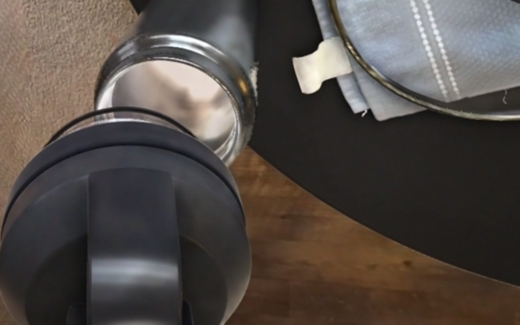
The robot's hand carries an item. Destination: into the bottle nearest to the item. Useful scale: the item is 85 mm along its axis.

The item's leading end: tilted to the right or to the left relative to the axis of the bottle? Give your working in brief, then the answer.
Leading end at (122, 184)
50 mm back along its center line: (126, 289)
If it were straight, that would be at (80, 289)
The difference has a component of 43.2 px to the right
At about 3.5 px/mm, that's 43.2 / 3.5 = 12.3 mm
Its tail end leans asin(12.3 / 50) = 14° that way, so its leading end points to the left
Final answer: left
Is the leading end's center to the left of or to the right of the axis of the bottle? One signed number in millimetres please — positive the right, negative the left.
-8.7
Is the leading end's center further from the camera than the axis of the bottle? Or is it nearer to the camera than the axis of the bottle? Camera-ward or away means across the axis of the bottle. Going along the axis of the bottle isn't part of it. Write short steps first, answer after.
Leading end at (122, 184), bottle at (166, 127)
Gap along the axis ≈ 59.1 mm
Pushed straight in, it lands at (152, 110)
Its miss has a component of 10.7 px nearer to the camera
Scale that way ≈ 1.77 px/mm
Offset = 10.7 / 1.77 = 6.0 mm
Final answer: nearer
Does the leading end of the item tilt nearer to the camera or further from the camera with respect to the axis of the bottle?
further
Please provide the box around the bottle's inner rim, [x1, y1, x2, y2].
[97, 61, 239, 186]
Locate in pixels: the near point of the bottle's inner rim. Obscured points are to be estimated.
(189, 65)
